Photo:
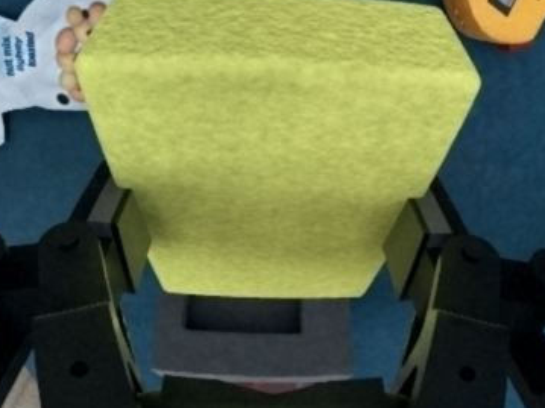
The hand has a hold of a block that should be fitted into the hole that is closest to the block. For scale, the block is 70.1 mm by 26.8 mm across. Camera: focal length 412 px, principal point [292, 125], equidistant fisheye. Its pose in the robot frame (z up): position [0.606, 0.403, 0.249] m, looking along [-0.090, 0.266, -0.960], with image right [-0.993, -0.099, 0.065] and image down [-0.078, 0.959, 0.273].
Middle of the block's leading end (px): [264, 265]
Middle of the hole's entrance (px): [242, 309]
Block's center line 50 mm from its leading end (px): [269, 183]
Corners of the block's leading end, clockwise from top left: [172, 229], [355, 234], [363, 297], [163, 293]
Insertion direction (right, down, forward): [-0.09, 0.66, 0.74]
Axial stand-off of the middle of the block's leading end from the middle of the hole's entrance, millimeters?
Unclear at this size: roughly 90 to 117 mm. A closer look would help.
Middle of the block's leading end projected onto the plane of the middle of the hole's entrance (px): [259, 334]
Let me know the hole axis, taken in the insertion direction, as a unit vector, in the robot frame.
[-0.03, 0.84, -0.54]
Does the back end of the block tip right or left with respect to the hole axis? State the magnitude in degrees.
0°
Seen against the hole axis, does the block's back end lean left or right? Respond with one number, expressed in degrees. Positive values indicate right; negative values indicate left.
0
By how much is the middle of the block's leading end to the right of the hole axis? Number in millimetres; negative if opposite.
11
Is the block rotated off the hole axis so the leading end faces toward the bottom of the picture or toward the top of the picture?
Down
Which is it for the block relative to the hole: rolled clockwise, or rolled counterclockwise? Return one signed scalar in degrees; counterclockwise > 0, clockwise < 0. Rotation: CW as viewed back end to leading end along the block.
0
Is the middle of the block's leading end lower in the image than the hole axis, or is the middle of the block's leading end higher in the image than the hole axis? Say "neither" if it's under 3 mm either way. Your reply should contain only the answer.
Lower
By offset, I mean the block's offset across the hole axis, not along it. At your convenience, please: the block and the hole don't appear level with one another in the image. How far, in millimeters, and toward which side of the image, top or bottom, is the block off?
Toward the bottom, 16 mm
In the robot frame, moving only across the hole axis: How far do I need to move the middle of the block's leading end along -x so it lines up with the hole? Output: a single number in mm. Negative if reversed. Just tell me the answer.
-11
